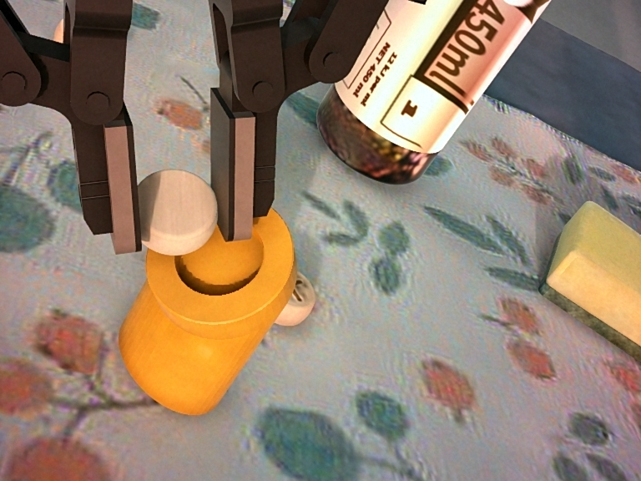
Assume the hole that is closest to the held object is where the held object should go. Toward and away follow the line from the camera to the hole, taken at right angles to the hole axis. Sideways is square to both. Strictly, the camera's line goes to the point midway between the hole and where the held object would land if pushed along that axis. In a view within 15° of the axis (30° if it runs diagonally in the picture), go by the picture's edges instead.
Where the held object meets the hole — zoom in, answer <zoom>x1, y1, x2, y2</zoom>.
<zoom>60, 90, 330, 360</zoom>
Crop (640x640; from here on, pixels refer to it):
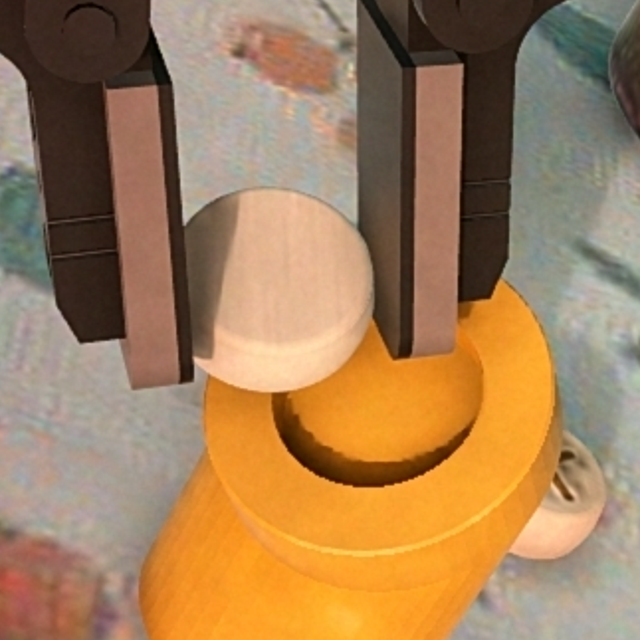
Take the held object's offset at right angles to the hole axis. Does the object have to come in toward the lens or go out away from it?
in
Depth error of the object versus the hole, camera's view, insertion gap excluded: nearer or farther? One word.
farther
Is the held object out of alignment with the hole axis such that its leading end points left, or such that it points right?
Left
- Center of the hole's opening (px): (377,390)
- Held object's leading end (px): (267,311)
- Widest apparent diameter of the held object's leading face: 199 px
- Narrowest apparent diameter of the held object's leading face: 165 px
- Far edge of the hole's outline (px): (344,306)
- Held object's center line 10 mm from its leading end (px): (273,265)
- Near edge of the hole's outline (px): (413,479)
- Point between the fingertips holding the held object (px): (279,282)
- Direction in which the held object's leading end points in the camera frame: [-0.21, 0.51, 0.84]
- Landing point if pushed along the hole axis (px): (277,334)
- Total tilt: 16°
